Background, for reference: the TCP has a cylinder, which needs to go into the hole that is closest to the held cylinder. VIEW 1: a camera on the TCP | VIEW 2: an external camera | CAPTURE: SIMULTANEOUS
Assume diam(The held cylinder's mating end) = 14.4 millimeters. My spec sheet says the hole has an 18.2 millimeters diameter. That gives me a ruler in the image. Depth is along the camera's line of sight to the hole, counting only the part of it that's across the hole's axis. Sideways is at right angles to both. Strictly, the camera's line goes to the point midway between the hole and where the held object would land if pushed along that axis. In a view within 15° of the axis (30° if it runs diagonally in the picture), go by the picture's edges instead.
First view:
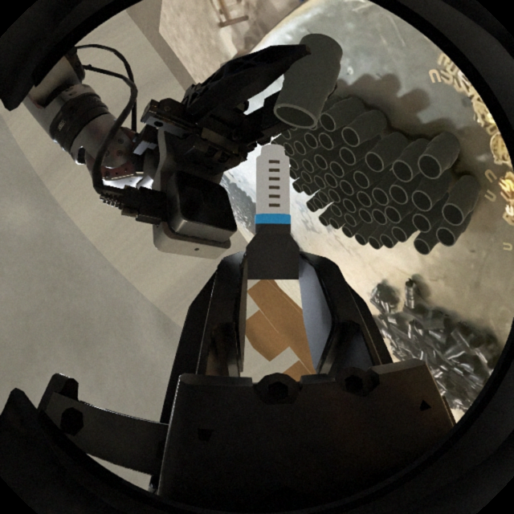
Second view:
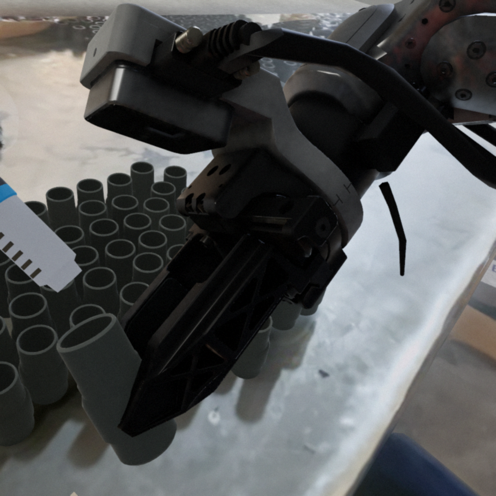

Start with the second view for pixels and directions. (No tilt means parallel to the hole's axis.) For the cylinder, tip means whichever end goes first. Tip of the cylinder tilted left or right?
Right

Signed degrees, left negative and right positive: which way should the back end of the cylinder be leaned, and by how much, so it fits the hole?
+15°

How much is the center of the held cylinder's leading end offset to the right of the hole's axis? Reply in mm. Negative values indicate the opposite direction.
+3

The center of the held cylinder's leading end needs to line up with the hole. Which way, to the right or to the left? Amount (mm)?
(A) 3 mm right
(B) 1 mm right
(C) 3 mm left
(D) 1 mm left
C

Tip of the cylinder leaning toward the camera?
Yes

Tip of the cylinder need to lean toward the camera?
No

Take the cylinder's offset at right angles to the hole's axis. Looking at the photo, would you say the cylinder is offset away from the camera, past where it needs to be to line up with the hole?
No

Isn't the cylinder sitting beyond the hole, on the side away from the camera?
No
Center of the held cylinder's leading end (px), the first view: x=272, y=147
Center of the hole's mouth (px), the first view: x=294, y=117
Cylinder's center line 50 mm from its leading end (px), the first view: x=272, y=260
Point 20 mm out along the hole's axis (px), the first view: x=280, y=154
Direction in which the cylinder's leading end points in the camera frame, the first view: [0.00, -0.99, -0.13]
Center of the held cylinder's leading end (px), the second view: x=69, y=281
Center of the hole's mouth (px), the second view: x=85, y=330
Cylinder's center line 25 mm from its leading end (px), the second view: x=9, y=223
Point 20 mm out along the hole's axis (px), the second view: x=55, y=279
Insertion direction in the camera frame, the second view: [0.36, 0.87, 0.33]
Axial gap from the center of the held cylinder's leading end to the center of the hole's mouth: 18 mm
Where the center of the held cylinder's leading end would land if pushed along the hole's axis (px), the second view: x=96, y=327
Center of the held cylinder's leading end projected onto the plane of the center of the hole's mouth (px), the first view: x=285, y=114
